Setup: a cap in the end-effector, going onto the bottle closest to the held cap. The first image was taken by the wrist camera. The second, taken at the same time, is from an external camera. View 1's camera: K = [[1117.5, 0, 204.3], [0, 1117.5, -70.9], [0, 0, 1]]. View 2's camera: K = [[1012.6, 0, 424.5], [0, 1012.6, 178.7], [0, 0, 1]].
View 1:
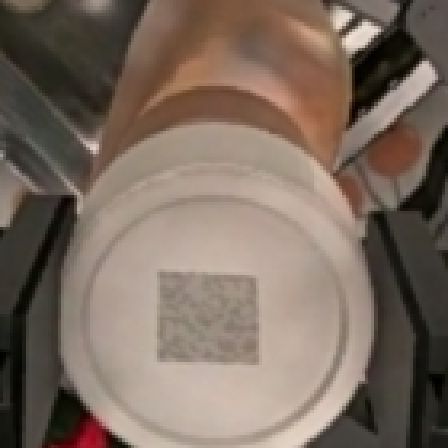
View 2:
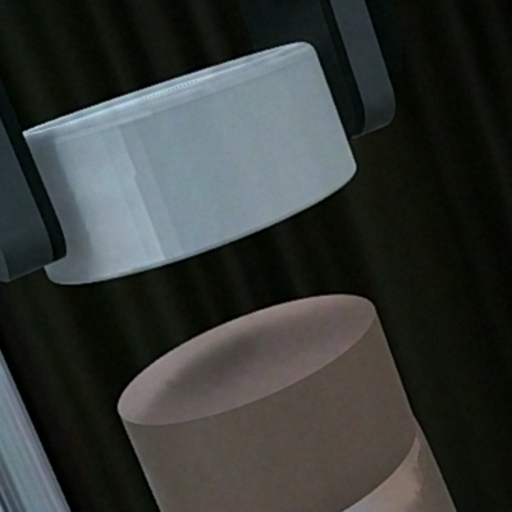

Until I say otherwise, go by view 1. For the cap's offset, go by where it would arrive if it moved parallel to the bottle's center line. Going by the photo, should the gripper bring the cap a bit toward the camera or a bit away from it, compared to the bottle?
A bit away from the camera, 3.2 mm.
